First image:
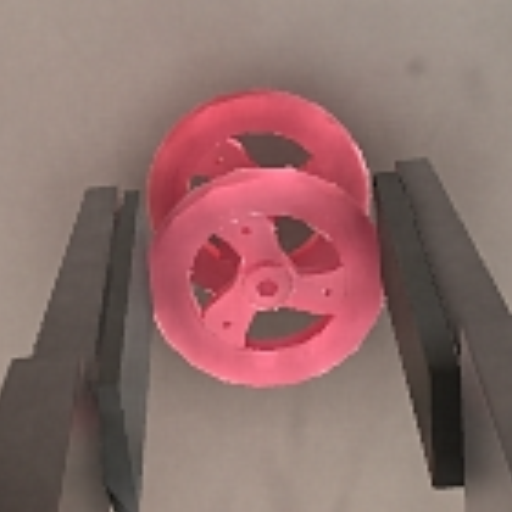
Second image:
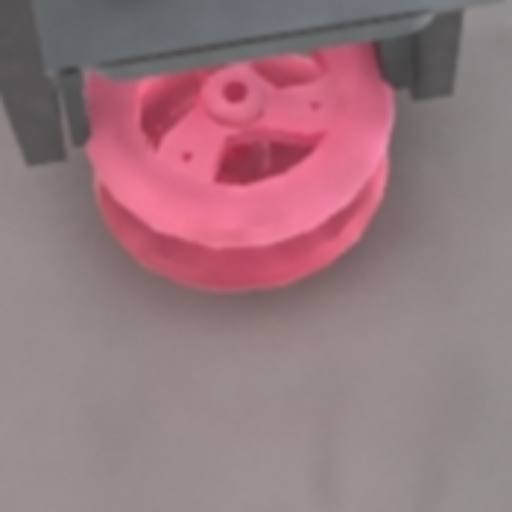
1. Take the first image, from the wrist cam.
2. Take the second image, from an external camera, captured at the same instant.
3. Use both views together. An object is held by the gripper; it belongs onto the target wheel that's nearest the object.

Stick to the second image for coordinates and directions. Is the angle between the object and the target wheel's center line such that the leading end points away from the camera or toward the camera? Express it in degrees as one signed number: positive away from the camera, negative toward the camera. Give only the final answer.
+8
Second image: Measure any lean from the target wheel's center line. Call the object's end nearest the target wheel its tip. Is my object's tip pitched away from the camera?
Yes.
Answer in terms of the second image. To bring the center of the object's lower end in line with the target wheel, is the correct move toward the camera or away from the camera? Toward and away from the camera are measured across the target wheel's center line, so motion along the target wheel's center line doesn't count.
away
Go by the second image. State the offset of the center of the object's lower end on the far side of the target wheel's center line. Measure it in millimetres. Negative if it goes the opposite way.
-5.1
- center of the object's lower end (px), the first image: (265, 269)
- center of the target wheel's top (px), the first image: (258, 204)
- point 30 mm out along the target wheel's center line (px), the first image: (263, 290)
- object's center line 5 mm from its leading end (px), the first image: (267, 288)
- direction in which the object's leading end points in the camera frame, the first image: [-0.02, -0.34, 0.94]
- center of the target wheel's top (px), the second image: (238, 151)
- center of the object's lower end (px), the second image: (238, 120)
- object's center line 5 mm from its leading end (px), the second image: (235, 92)
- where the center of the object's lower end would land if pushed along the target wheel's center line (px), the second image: (247, 188)
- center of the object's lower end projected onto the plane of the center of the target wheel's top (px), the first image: (263, 239)
